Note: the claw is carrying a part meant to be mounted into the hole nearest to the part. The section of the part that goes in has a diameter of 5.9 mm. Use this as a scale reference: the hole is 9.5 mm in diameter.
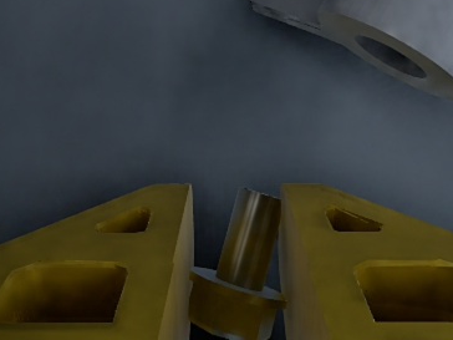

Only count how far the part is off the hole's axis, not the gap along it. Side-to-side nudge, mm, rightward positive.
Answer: 4.9 mm

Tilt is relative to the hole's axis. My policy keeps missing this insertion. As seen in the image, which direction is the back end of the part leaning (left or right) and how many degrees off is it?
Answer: Right, 16 degrees

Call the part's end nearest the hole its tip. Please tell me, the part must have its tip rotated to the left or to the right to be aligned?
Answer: To the right.

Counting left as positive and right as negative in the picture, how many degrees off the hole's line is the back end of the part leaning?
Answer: -16°

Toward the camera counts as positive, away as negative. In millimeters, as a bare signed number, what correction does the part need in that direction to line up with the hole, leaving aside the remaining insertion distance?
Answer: 7.5

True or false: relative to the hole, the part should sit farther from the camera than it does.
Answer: False

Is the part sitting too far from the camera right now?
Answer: Yes
